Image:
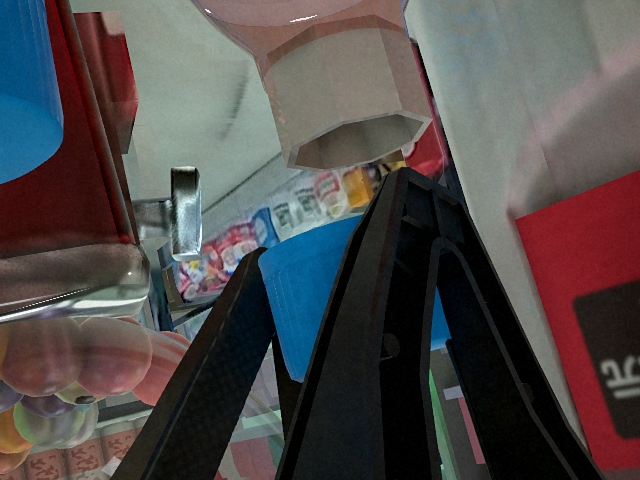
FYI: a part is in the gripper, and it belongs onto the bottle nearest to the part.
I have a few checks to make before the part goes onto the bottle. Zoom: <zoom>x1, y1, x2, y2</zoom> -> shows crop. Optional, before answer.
<zoom>160, 10, 540, 390</zoom>
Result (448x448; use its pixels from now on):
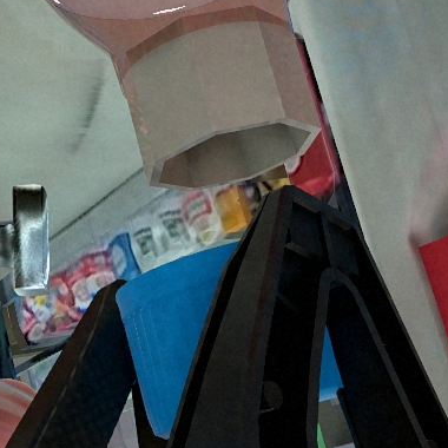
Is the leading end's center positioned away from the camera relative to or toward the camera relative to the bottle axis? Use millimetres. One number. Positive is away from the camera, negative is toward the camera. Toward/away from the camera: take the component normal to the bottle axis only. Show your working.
Leading end at (229, 269), bottle at (233, 157)
Gap along the axis ≈ 16.0 mm
Pushed straight on, it lands at (199, 159)
Its miss has a component of 8.0 px toward the camera
Scale that way ≈ 2.23 px/mm
Offset = 8.0 / 2.23 = 3.6 mm
Answer: -3.6
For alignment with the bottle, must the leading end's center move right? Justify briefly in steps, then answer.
Leading end at (229, 269), bottle at (233, 157)
Gap along the axis ≈ 16.0 mm
Pushed straight on, it lands at (199, 159)
Its miss has a component of 32.9 px left
Scale that way ≈ 7.19 px/mm
Offset = 32.9 / 7.19 = 4.6 mm
Answer: yes
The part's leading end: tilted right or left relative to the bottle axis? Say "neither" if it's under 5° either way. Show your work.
Leading end at (229, 269)
10 mm back along its center line: (248, 341)
If it were straight, that would be at (249, 341)
The difference has a component of 0.4 px left
At about 7.61 px/mm, that's 0.4 / 7.61 = 0.1 mm
Its tail end leans asin(0.1 / 10) = 1° that way, so its leading end points right
Answer: neither
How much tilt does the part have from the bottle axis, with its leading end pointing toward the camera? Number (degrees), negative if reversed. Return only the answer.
0
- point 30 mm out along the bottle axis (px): (290, 363)
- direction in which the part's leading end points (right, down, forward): [-0.24, -0.95, 0.20]
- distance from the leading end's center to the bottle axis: 5.8 mm
